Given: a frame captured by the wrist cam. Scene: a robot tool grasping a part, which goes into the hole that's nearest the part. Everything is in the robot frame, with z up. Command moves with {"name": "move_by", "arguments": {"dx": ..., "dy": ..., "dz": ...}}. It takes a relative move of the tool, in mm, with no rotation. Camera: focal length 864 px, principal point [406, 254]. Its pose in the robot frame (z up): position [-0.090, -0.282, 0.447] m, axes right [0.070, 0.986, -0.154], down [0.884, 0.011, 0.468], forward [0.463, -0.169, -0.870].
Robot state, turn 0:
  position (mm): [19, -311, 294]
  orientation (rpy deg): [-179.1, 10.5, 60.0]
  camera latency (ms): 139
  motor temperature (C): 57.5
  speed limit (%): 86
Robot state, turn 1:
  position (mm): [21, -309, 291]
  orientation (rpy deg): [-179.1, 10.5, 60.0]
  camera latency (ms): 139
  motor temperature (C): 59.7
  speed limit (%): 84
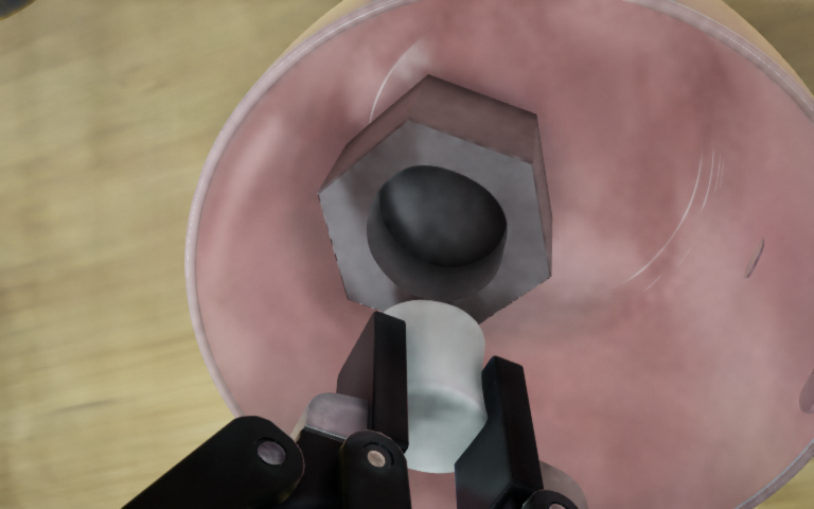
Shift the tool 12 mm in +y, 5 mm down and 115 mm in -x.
{"name": "move_by", "arguments": {"dx": -115, "dy": 12, "dz": -5}}
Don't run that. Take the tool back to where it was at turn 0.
{"name": "move_by", "arguments": {"dx": -2, "dy": -2, "dz": 3}}
